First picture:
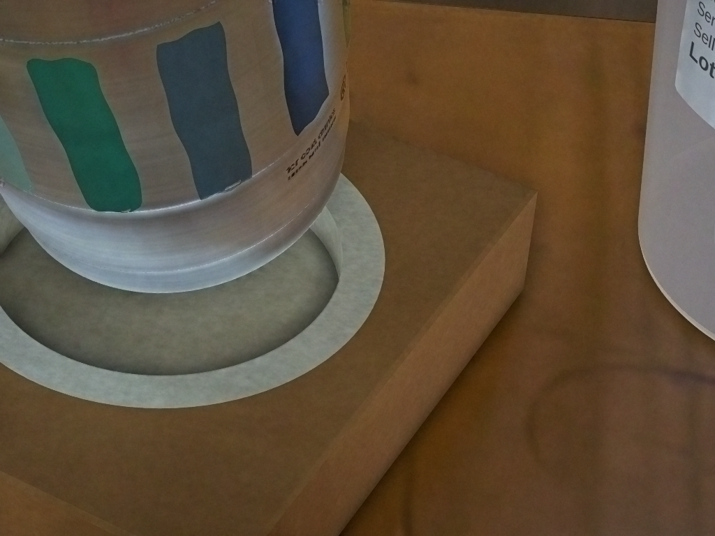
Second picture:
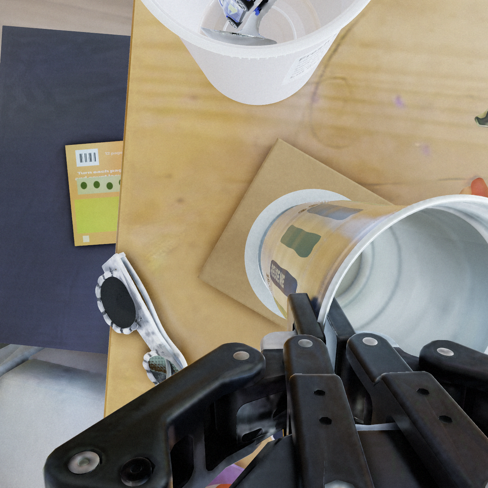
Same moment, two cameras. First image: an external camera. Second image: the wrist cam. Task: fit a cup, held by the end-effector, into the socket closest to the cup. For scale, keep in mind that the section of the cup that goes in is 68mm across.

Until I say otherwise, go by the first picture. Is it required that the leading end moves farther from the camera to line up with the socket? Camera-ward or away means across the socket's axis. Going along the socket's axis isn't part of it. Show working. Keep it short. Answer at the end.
Leading end at [178, 153], socket at [165, 250]
Gap along the axis ≈ 23.1 mm
Pushed straight in, it lands at [179, 242]
Its miss has a component of 7.5 px farther from the camera
Scale that way ≈ 3.27 px/mm
Offset = 7.5 / 3.27 = 2.3 mm
Final answer: no
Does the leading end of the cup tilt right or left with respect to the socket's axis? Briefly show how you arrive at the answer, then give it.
Leading end at [178, 153]
30 mm back along its center line: [150, 57]
If it were straight, that would be at [177, 25]
The difference has a component of 27.6 px left
At about 5.49 px/mm, that's 27.6 / 5.49 = 5.0 mm
Its back end leans asin(5.0 / 30) = 10° that way, so its leading end points right
Final answer: right
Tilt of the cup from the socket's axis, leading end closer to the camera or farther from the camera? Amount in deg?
15° farther
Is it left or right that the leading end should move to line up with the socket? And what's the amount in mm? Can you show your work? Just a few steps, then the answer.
Leading end at [178, 153], socket at [165, 250]
Gap along the axis ≈ 23.1 mm
Pushed straight in, it lands at [179, 242]
Its miss has a component of 14.2 px right
Scale that way ≈ 4.98 px/mm
Offset = 14.2 / 4.98 = 2.9 mm
Final answer: 2.9 mm left
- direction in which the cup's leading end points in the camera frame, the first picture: [0.10, 0.53, 0.84]
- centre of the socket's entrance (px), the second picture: [312, 257]
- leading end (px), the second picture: [312, 255]
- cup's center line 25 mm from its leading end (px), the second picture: [329, 266]
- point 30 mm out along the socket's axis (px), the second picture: [318, 261]
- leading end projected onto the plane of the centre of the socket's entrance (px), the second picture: [308, 253]
